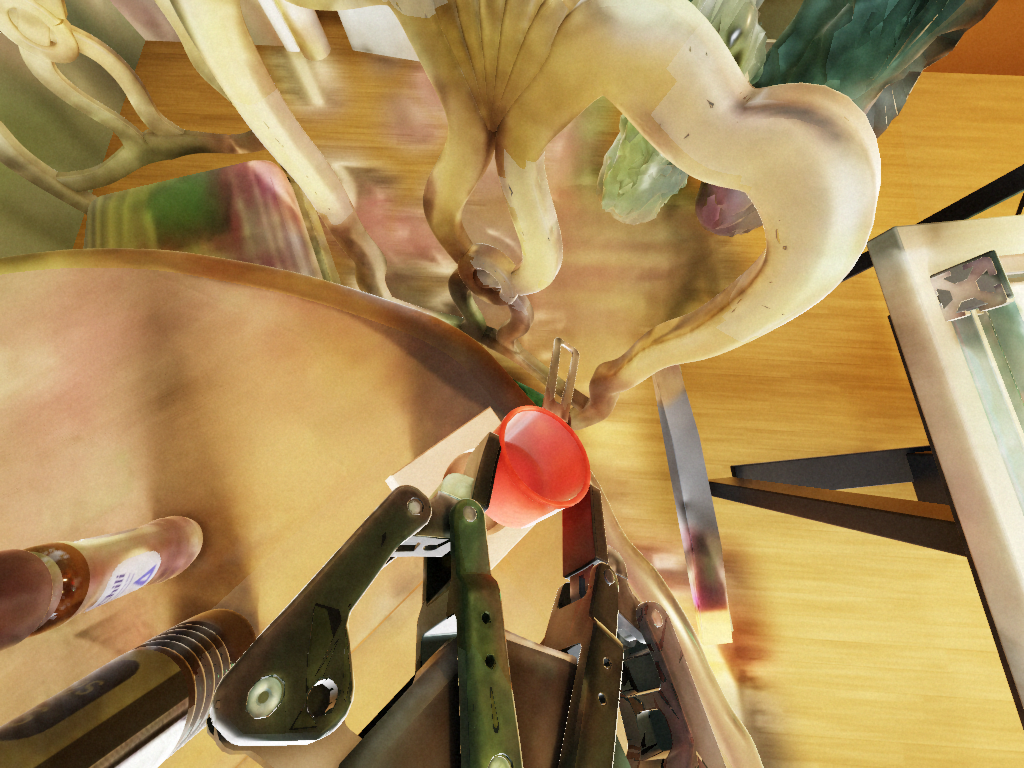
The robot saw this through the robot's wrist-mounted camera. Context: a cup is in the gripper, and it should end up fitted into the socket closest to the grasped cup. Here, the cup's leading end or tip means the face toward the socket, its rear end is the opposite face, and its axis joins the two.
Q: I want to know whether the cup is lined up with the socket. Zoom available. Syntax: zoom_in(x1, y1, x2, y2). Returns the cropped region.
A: zoom_in(430, 400, 600, 570)
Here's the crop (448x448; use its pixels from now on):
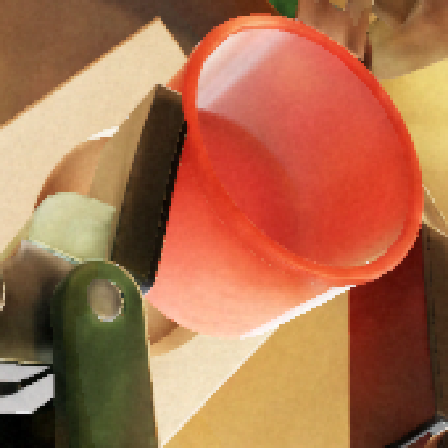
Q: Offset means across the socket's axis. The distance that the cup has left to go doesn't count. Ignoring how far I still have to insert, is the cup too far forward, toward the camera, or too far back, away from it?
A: It's too far back.
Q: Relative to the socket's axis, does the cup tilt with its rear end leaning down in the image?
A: no
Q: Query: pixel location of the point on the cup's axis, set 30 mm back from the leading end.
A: (294, 148)
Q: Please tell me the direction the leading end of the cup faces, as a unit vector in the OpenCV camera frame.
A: [-0.51, 0.58, 0.64]
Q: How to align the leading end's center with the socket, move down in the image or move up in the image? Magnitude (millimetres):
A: down, 2 mm
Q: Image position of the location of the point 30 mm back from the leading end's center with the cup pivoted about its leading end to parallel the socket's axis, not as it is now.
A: (278, 201)
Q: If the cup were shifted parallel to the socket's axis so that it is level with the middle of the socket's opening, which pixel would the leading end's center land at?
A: (160, 223)
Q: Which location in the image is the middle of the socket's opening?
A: (139, 237)
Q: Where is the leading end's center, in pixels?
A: (210, 213)
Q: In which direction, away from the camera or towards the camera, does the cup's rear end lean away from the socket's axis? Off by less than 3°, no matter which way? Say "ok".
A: away
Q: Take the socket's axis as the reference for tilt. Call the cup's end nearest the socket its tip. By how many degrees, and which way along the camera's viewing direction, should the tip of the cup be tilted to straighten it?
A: 12° away from the camera
